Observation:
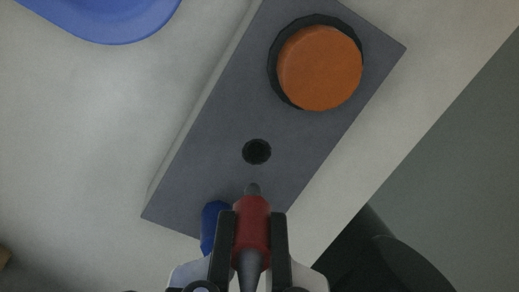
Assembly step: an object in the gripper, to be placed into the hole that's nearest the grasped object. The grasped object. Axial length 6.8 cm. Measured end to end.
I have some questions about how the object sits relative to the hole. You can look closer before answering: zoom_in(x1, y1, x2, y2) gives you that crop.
zoom_in(210, 120, 340, 250)
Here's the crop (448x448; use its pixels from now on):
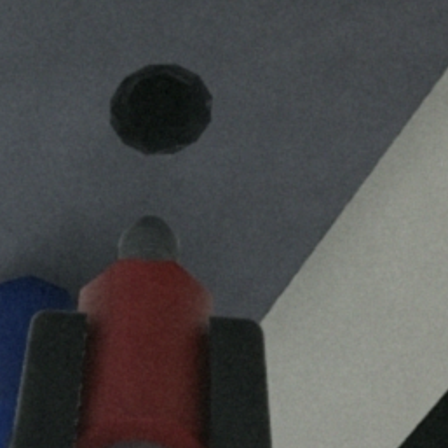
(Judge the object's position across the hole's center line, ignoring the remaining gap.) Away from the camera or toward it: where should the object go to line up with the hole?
Toward it
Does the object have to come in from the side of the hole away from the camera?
Yes
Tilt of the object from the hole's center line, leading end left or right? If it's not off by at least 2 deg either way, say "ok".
right
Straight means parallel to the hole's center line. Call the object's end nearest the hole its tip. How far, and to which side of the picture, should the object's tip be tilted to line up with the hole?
7° to the left
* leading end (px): (150, 229)
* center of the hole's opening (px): (161, 110)
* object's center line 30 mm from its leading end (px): (142, 377)
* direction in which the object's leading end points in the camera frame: [0.02, -0.47, 0.88]
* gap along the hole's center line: 23 mm
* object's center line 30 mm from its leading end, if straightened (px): (176, 374)
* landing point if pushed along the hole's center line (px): (135, 144)
